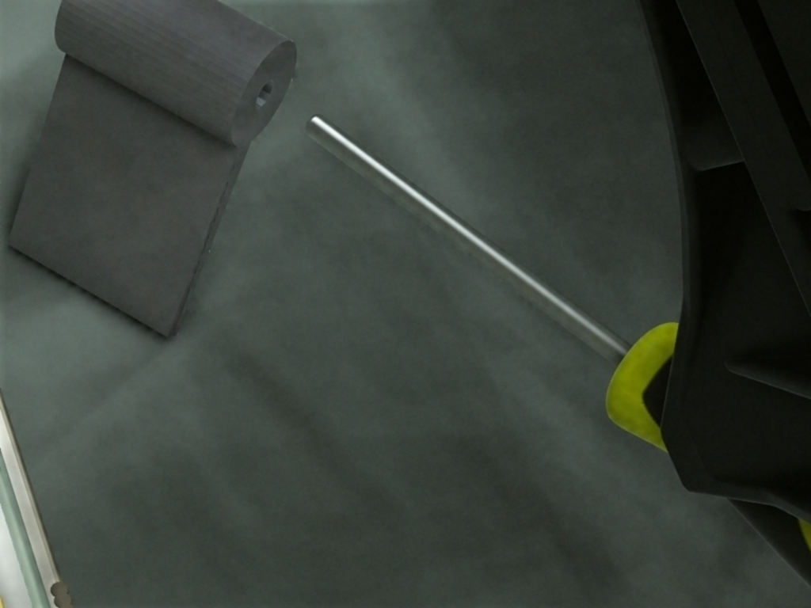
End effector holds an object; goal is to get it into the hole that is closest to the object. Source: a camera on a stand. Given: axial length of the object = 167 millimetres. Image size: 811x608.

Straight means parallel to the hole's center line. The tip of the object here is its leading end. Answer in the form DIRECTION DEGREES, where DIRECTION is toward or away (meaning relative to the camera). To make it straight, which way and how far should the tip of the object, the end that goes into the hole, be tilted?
toward 10
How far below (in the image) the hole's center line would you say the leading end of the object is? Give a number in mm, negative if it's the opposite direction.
0
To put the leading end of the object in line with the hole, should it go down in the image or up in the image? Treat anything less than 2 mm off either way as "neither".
neither
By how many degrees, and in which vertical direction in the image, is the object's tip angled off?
7° up
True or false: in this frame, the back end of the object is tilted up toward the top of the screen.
False
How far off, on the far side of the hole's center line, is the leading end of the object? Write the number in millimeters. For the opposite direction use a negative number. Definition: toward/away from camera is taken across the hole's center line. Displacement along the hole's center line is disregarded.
11
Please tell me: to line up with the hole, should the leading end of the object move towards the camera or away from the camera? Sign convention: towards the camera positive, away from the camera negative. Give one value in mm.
11
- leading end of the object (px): (311, 122)
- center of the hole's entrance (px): (264, 94)
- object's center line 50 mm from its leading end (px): (511, 270)
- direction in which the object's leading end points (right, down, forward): [-0.74, -0.56, 0.37]
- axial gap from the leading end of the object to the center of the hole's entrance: 7 mm
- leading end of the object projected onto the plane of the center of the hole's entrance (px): (279, 105)
